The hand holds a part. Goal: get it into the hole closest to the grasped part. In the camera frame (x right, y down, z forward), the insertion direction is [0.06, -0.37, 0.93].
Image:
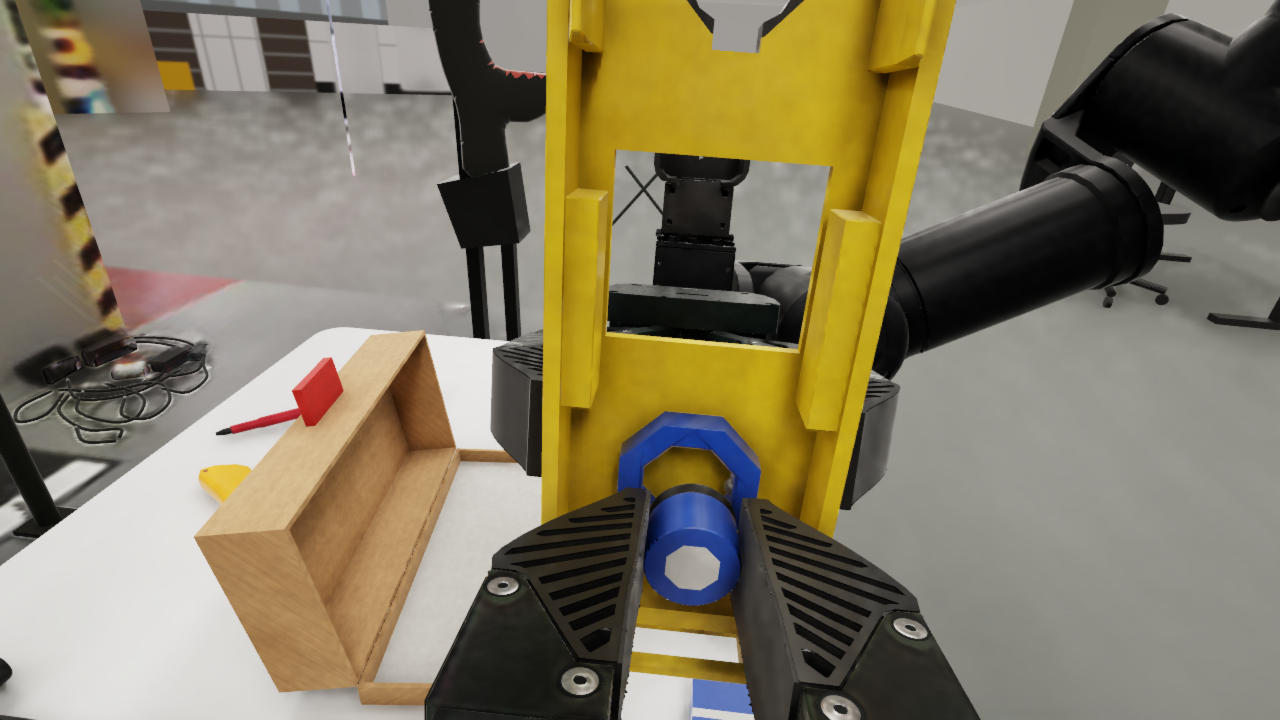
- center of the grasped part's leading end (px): x=691, y=515
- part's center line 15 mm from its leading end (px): x=691, y=554
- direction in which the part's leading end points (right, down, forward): [0.06, -0.37, 0.93]
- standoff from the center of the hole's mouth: 4.4 mm
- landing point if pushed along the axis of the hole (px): x=690, y=505
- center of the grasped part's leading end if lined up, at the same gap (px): x=686, y=499

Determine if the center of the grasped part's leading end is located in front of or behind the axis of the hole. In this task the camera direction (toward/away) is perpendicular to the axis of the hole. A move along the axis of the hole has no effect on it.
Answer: behind

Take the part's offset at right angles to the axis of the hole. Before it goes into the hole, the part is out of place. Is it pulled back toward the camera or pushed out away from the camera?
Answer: Pushed out
